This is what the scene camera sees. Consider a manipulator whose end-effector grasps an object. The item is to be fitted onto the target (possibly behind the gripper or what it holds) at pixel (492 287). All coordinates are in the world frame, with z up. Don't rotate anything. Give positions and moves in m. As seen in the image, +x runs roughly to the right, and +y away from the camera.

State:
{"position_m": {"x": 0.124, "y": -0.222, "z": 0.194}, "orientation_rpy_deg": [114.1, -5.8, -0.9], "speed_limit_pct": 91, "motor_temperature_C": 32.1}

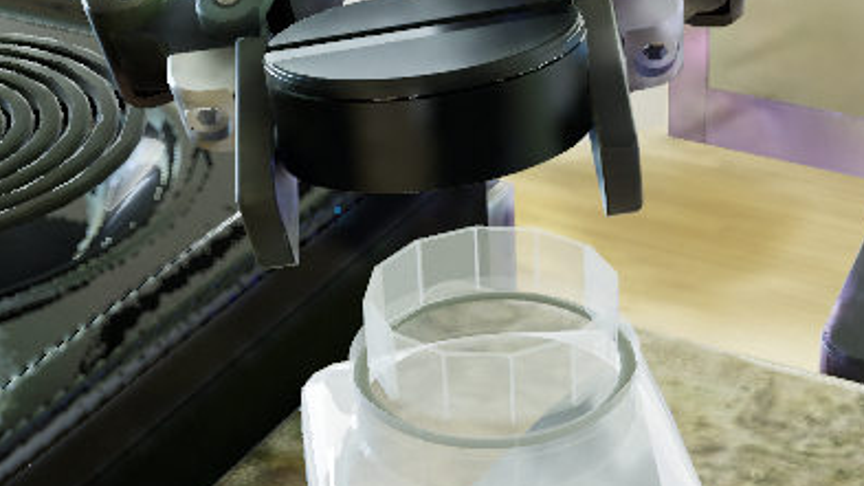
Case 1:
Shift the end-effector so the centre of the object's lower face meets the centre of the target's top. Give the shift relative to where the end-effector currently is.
{"x": 0.009, "y": 0.012, "z": -0.039}
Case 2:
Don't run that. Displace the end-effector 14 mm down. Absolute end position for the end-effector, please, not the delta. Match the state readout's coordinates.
{"x": 0.124, "y": -0.222, "z": 0.180}
